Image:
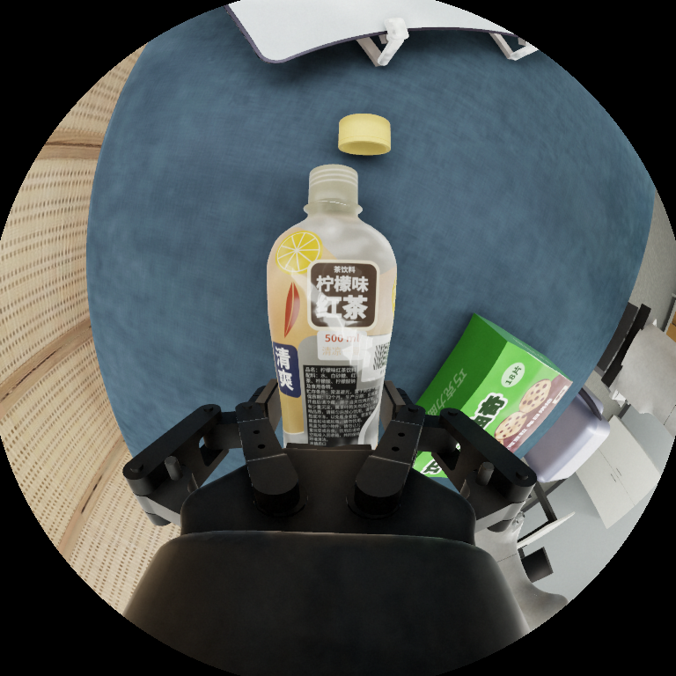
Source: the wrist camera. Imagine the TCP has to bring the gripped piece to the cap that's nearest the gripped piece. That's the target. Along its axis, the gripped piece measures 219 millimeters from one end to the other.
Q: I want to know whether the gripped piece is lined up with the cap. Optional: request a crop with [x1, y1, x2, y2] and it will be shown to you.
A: [170, 50, 480, 360]
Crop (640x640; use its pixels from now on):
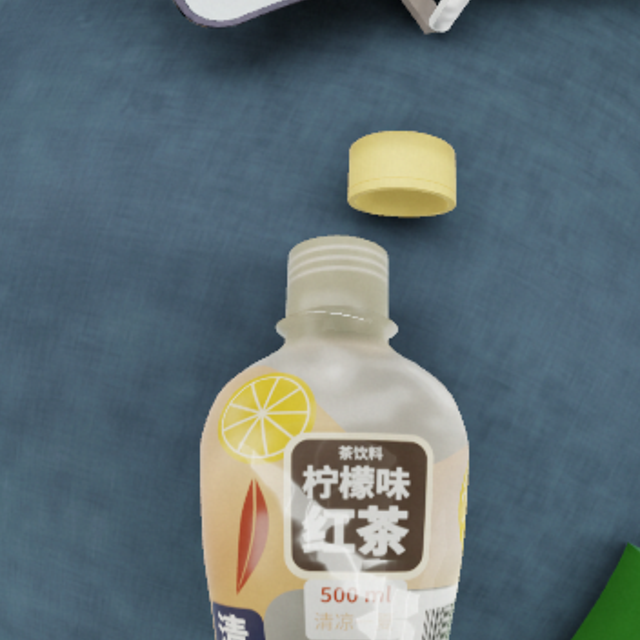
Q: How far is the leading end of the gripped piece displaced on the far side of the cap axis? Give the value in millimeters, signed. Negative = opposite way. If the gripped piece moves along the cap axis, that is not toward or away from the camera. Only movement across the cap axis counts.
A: -14
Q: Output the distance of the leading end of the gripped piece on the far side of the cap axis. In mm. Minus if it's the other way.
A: -14
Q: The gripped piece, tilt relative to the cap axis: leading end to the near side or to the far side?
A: far side
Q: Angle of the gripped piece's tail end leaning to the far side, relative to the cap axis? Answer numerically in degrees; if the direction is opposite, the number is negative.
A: -16
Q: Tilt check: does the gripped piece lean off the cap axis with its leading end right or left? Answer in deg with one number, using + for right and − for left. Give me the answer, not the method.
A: -1
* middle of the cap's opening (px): [401, 203]
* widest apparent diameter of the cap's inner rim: 93 px
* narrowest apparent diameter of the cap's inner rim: 25 px
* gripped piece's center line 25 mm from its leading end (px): [336, 344]
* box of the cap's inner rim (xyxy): [356, 189, 448, 215]
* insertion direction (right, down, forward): [0.01, -0.89, -0.46]
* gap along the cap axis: 21 mm
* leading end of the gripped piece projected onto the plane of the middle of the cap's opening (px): [339, 187]
